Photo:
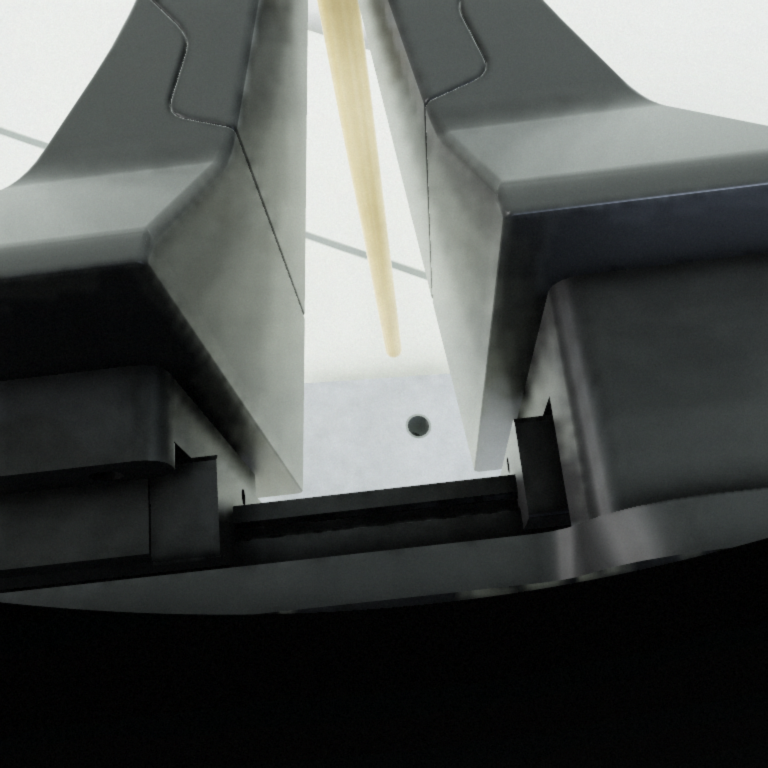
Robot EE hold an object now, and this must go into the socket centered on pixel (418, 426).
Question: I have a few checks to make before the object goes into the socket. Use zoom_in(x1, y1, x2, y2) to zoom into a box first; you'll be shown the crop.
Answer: zoom_in(280, 240, 500, 460)
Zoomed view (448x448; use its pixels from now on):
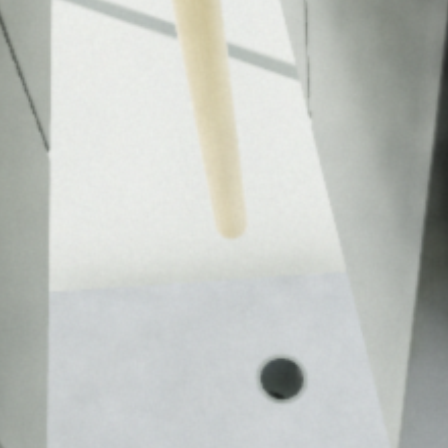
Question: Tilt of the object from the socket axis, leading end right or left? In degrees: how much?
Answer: right, 6 degrees
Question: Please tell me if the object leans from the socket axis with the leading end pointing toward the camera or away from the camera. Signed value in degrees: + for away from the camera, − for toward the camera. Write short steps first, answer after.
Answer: Leading end at (231, 225)
50 mm back along its center line: (212, 101)
If it were straight, that would be at (265, 71)
The difference has a component of 40.8 px toward the camera
At about 7.16 px/mm, that's 40.8 / 7.16 = 5.7 mm
Its rear end leans asin(5.7 / 50) = 7° that way, so its leading end points away from the camera
=> 7
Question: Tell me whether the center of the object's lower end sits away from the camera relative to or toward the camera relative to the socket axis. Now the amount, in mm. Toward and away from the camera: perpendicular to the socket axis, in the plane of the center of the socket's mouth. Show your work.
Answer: Leading end at (231, 225), socket at (282, 378)
Gap along the axis ≈ 10.4 mm
Pushed straight in, it lands at (226, 250)
Its miss has a component of 108.2 px away from the camera
Scale that way ≈ 6.09 px/mm
Offset = 108.2 / 6.09 = 17.8 mm
=> away, 17.8 mm
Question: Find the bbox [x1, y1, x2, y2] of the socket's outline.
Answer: [260, 358, 303, 399]
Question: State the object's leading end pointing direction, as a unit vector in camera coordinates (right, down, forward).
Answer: [0.06, 0.27, 0.96]
